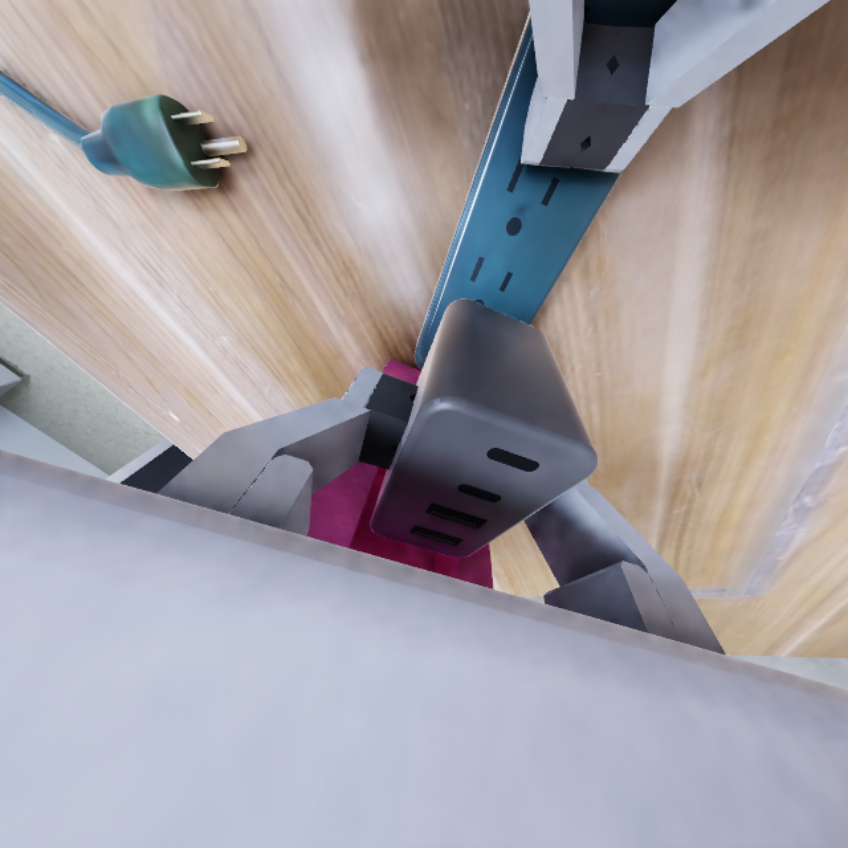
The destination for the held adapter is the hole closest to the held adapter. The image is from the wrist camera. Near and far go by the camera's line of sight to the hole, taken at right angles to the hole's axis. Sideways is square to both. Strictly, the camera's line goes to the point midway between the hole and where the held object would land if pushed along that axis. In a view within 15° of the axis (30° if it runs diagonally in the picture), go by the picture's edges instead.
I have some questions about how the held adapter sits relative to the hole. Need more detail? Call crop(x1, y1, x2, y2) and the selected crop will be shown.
crop(180, 230, 640, 690)
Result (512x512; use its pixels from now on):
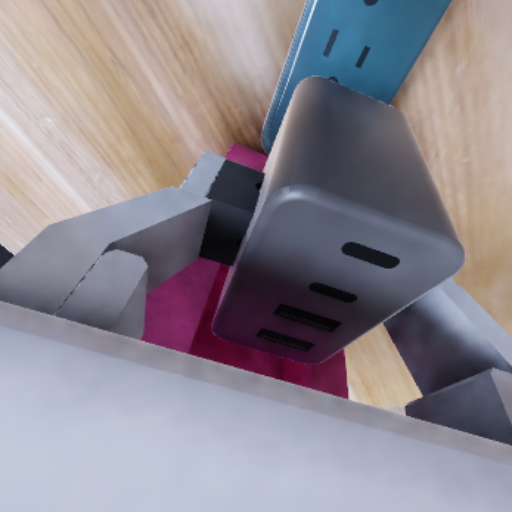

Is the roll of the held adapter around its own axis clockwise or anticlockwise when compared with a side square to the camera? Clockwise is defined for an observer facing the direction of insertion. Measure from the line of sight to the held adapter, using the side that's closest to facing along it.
Anticlockwise

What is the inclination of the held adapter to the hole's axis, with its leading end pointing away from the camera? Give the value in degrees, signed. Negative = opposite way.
8

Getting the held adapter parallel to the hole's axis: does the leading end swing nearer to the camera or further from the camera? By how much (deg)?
Nearer, 8°

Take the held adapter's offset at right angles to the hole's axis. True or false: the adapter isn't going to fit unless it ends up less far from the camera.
True

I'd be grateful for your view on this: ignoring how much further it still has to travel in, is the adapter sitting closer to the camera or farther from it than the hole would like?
farther

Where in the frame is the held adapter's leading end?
x=274, y=281

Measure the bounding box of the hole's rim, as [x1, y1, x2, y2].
[186, 233, 311, 394]

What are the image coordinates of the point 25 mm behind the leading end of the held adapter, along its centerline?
x=307, y=232

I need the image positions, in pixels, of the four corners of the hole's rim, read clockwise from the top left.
x=231, y=233, x=311, y=263, x=310, y=394, x=186, y=357

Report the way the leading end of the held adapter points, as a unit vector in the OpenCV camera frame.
[-0.32, 0.65, 0.69]

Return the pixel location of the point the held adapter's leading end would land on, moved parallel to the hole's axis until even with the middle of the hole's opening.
x=267, y=294

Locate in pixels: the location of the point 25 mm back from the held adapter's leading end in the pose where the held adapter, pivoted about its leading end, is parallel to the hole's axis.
x=309, y=223
